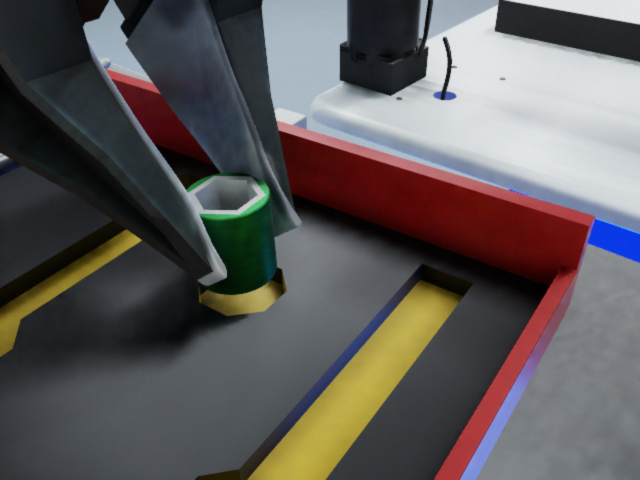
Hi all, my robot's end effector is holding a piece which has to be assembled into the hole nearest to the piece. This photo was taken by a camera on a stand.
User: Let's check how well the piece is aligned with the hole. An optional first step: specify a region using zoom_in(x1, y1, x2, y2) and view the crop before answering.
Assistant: zoom_in(90, 140, 340, 390)
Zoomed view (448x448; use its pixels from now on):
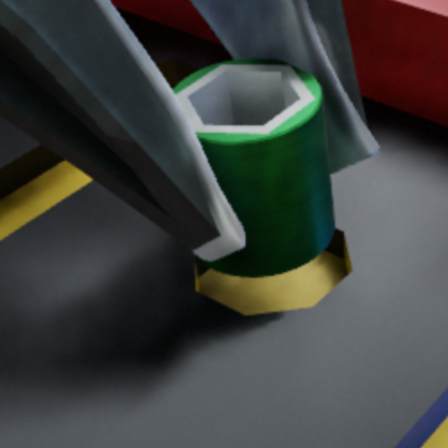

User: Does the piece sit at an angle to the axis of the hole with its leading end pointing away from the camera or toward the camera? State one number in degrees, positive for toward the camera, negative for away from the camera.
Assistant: -1

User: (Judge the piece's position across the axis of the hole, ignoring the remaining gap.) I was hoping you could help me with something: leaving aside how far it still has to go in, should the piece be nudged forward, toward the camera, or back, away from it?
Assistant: back

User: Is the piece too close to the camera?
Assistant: Yes.

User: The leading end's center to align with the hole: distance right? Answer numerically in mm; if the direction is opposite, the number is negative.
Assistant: +1.0

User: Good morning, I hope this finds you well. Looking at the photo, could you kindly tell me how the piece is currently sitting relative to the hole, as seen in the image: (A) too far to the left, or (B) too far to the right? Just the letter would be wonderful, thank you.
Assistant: A

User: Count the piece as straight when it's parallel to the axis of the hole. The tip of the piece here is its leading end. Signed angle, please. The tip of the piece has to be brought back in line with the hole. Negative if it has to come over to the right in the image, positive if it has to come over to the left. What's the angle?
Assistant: 2°

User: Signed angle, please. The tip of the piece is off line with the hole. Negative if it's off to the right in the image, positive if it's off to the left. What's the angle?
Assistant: -2°
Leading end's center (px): (263, 230)
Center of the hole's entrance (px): (272, 259)
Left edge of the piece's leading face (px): (190, 240)
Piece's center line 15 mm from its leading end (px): (251, 150)
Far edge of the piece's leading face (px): (258, 188)
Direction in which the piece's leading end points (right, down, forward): [0.03, 0.80, 0.60]
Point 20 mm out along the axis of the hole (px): (261, 155)
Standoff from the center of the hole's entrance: 8.1 mm
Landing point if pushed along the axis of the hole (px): (267, 271)
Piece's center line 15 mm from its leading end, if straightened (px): (254, 149)
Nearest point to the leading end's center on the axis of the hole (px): (268, 219)
